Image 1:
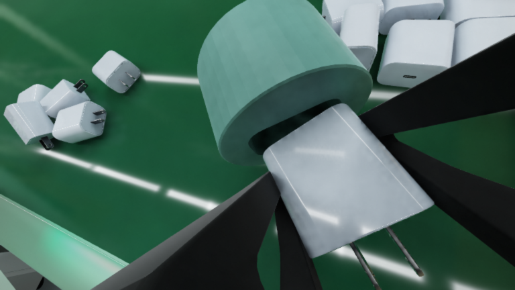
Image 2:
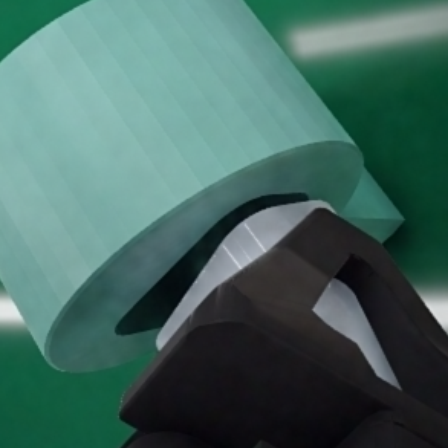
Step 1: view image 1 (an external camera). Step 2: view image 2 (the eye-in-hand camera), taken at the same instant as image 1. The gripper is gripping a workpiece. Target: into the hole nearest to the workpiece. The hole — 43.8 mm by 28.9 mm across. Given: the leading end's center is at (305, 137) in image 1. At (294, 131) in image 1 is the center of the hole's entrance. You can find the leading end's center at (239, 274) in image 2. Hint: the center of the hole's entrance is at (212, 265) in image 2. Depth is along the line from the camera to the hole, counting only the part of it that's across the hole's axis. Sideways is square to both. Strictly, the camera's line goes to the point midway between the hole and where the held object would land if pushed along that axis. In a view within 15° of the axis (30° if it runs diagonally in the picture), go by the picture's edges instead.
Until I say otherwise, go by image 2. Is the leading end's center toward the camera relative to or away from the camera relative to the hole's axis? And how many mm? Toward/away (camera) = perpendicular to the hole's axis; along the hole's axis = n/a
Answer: 0 mm

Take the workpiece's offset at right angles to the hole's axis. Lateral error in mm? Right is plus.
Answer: 3 mm

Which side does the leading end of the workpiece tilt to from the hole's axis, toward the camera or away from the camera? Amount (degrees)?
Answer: Away, 6.3 deg

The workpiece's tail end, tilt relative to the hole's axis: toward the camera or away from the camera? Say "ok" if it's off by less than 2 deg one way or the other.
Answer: Toward

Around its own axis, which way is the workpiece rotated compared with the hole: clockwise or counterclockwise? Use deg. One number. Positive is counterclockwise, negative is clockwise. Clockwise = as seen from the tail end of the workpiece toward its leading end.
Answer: +11.1

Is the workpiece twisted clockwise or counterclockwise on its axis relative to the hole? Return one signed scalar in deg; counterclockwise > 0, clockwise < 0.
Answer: +11.1
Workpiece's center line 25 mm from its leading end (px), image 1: (337, 186)
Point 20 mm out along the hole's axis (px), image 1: (314, 169)
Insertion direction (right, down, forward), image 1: [-0.33, -0.85, 0.41]
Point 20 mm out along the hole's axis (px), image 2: (269, 351)
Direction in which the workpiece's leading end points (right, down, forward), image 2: [-0.52, -0.70, 0.48]
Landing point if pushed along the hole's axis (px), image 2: (226, 255)
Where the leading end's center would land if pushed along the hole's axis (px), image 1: (301, 129)
